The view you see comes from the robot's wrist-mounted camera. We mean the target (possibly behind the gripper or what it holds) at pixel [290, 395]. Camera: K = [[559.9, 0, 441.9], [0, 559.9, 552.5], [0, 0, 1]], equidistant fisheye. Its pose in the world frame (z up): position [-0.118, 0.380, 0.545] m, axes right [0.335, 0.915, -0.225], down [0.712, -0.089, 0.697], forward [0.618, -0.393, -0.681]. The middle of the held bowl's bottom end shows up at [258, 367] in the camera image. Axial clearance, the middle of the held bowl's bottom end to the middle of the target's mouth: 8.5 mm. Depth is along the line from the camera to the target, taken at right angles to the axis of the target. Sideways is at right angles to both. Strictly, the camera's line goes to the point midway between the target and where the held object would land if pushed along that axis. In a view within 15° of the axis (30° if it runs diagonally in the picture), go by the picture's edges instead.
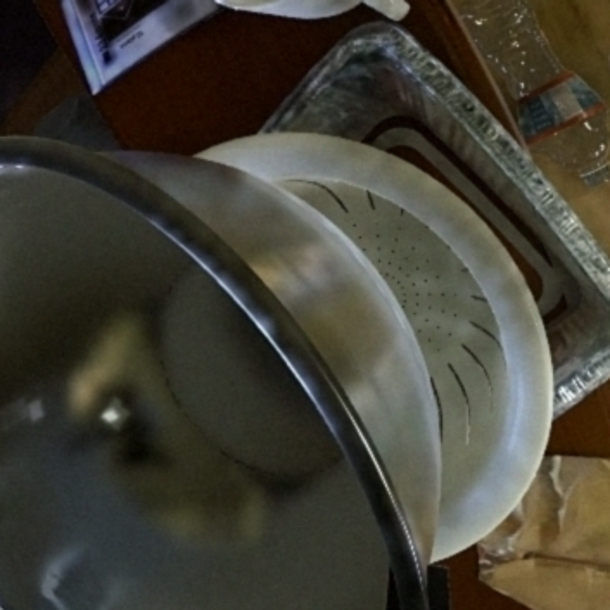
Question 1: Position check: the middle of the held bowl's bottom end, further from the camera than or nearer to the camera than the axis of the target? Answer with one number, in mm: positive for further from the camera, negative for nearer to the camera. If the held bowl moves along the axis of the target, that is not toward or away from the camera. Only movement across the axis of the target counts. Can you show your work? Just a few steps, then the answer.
Leading end at [258, 367], target at [290, 395]
Gap along the axis ≈ 8.5 mm
Pushed straight in, it lands at [265, 359]
Its miss has a component of 9.2 px nearer to the camera
Scale that way ≈ 1.5 px/mm
Offset = 9.2 / 1.5 = 6.1 mm
=> -6.1

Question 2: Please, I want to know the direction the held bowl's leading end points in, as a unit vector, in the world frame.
[0.07, 0.02, -1.00]

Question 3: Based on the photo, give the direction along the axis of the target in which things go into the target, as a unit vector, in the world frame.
[0.00, 0.00, -1.00]

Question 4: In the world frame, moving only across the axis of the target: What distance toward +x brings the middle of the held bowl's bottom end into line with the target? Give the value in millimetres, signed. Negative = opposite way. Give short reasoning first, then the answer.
Move to the right ≈ 22.3 mm, along [0.92, 0.39, 0.00]
Move further from the camera ≈ 6.2 mm, along [0.39, -0.92, 0.00]
x: 22.3 × 0.92 + 6.2 × 0.39 = 22.9 mm
=> 22.9

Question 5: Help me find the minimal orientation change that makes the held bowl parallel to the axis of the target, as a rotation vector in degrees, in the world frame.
[-1, 4, 0]

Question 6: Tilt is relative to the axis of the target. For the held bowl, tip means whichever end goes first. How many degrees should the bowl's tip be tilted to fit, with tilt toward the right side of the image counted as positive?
-4°

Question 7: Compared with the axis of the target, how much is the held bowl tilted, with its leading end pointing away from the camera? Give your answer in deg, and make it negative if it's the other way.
1
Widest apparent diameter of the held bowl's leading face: 256 px
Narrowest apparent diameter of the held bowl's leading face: 205 px
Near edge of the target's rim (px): [466, 237]
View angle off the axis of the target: 40°
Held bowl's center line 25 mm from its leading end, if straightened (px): [233, 392]
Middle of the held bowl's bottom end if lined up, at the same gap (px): [283, 403]
